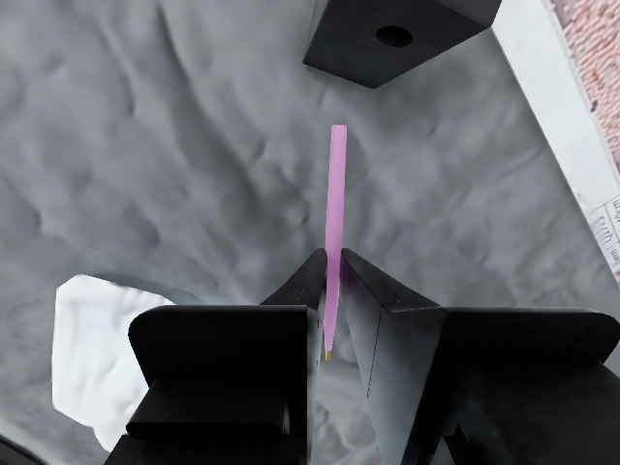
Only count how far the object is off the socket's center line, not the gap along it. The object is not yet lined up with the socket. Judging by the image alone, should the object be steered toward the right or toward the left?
Toward the right
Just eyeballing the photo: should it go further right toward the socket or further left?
It should go further right.
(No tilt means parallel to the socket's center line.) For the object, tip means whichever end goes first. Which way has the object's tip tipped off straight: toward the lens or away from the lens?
Toward the lens, by 9°.
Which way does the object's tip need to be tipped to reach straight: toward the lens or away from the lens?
Away from the lens, by 9°.
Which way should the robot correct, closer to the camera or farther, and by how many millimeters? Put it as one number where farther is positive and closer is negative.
+1.9 mm
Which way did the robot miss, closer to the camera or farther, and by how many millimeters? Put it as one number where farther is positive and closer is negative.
-1.9 mm
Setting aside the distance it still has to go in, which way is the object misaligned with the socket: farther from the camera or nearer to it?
Nearer
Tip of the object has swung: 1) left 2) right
1
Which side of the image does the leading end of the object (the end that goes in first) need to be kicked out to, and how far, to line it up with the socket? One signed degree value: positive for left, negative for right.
-13°
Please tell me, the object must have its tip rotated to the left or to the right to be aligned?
To the right.
